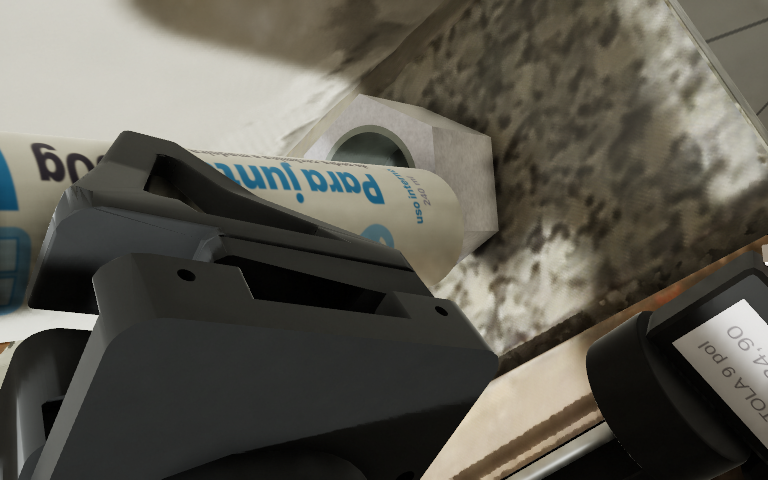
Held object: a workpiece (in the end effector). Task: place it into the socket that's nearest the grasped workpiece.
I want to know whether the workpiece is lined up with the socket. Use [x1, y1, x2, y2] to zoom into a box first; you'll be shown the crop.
[280, 60, 620, 400]
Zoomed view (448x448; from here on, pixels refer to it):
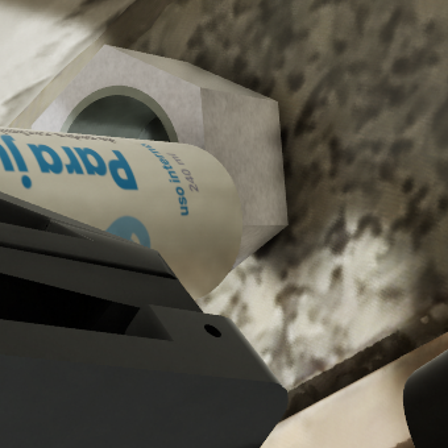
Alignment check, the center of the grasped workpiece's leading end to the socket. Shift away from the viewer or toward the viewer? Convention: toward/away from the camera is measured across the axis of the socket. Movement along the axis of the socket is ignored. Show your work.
Leading end at (175, 223), socket at (113, 171)
Gap along the axis ≈ 6.6 mm
Pushed straight in, it lands at (188, 222)
Its miss has a component of 76.8 px toward the viewer
Scale that way ≈ 2.51 px/mm
Offset = 76.8 / 2.51 = 30.6 mm
Final answer: away
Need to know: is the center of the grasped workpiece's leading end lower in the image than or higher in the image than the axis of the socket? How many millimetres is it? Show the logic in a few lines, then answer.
Leading end at (175, 223), socket at (113, 171)
Gap along the axis ≈ 6.6 mm
Pushed straight in, it lands at (188, 222)
Its miss has a component of 48.9 px toward the bottom of the picture
Scale that way ≈ 3.2 px/mm
Offset = 48.9 / 3.2 = 15.3 mm
Final answer: 15.3 mm lower
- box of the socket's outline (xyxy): [57, 95, 174, 247]
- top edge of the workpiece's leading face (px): (177, 143)
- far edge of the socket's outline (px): (57, 171)
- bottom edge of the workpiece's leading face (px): (173, 302)
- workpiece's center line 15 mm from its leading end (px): (143, 223)
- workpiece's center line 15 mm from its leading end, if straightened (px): (143, 223)
